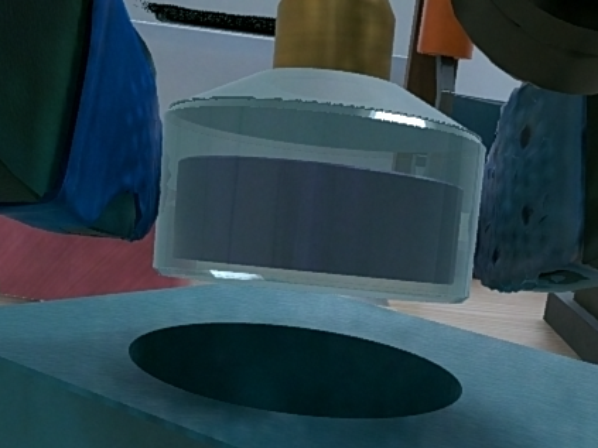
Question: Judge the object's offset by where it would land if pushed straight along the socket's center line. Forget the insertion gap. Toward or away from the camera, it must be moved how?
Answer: Toward the camera

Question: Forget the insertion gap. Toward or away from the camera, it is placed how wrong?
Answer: Too far away from the camera

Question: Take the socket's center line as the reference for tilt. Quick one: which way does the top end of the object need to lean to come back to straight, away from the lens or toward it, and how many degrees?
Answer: Toward the lens, 9.4°

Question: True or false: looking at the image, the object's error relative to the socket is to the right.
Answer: True

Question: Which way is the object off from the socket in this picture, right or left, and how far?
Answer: Right, 1 mm

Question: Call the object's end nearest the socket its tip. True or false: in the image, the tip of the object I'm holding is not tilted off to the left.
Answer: True

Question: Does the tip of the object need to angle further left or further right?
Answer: Further left
